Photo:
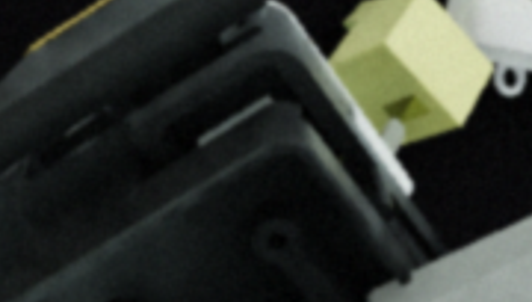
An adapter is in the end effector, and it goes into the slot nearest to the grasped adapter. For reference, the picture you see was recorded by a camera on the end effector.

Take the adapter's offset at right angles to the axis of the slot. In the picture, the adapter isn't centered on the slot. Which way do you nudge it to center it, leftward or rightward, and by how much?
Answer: Rightward, 3.2 mm
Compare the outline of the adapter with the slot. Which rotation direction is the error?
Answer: Clockwise
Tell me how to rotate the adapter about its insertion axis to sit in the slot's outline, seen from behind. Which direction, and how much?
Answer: Counterclockwise, 12 degrees
